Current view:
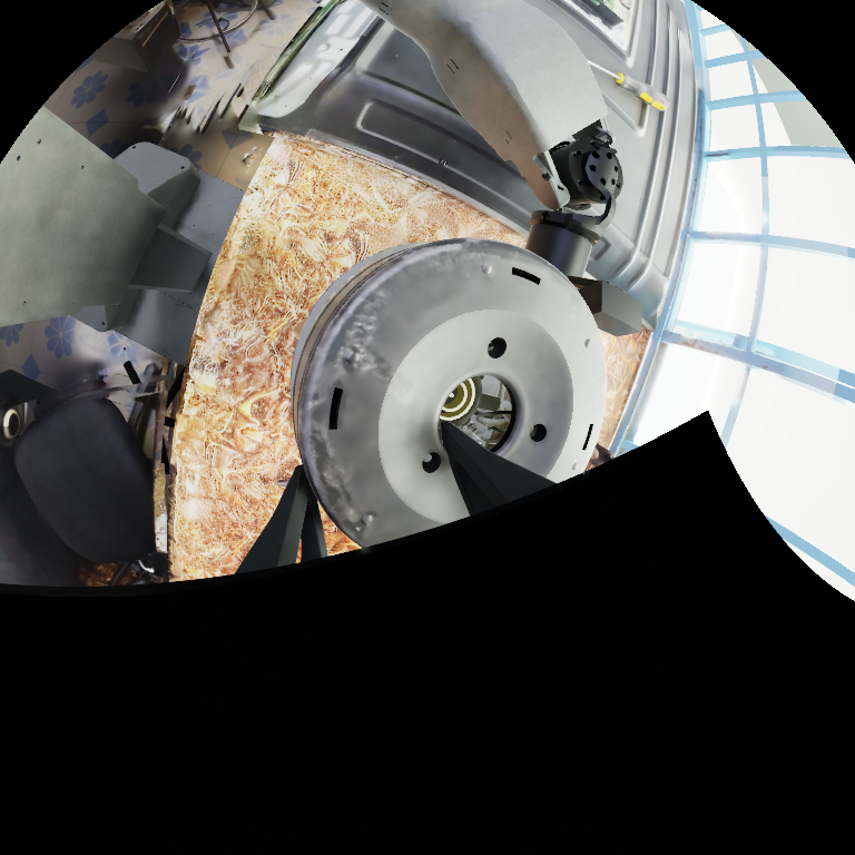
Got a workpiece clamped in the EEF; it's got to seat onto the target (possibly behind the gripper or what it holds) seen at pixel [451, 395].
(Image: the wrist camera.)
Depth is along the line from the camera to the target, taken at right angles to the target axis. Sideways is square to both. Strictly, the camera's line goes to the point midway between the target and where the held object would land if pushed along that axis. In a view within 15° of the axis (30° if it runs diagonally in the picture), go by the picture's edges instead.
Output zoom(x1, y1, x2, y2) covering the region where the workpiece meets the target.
zoom(230, 80, 740, 590)
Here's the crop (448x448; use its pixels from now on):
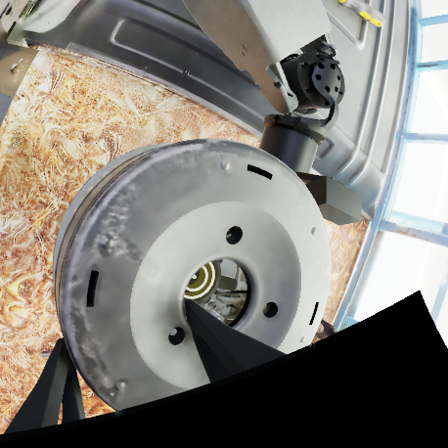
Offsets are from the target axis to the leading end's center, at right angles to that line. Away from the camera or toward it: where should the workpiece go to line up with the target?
Toward it
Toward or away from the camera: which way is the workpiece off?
Away from the camera
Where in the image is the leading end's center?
[200, 286]
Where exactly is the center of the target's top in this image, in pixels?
[194, 276]
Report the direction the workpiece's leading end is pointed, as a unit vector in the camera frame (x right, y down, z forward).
[-0.37, -0.32, 0.88]
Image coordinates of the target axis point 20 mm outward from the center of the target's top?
[211, 287]
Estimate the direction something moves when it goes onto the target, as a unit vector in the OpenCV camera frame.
[-0.36, -0.34, 0.87]
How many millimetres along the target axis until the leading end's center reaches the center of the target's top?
3.8 mm
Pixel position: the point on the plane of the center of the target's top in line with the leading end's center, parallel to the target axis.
[197, 284]
